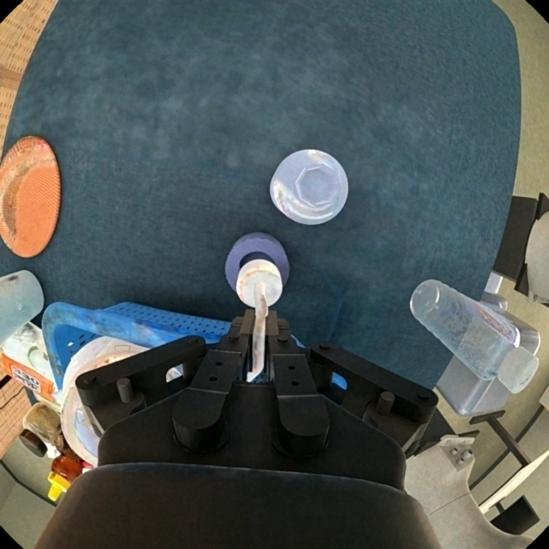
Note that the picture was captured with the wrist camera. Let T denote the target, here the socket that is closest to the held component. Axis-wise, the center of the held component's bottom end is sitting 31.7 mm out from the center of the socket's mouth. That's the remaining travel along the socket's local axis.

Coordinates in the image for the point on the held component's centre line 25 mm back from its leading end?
[259, 294]
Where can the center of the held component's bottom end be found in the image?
[259, 278]
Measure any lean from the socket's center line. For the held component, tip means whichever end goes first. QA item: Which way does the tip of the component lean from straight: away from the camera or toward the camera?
The tip leans 7.1° toward the camera.
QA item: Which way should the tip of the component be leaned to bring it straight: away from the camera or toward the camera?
The tip should be leaned 7.1° away from the camera.
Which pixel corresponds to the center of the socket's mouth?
[257, 270]
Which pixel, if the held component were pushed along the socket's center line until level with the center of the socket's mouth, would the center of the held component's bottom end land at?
[259, 266]
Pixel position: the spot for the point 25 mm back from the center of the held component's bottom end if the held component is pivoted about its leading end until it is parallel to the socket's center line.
[259, 290]
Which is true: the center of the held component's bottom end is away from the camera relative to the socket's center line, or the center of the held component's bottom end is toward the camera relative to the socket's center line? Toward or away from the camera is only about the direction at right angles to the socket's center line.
toward
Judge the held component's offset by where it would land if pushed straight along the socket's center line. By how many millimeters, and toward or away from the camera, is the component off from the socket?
3 mm toward the camera.
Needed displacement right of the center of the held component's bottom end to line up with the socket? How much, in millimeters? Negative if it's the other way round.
-2
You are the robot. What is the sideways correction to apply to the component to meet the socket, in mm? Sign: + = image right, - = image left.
-2 mm
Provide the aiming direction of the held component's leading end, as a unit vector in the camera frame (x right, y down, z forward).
[-0.05, -0.41, 0.91]
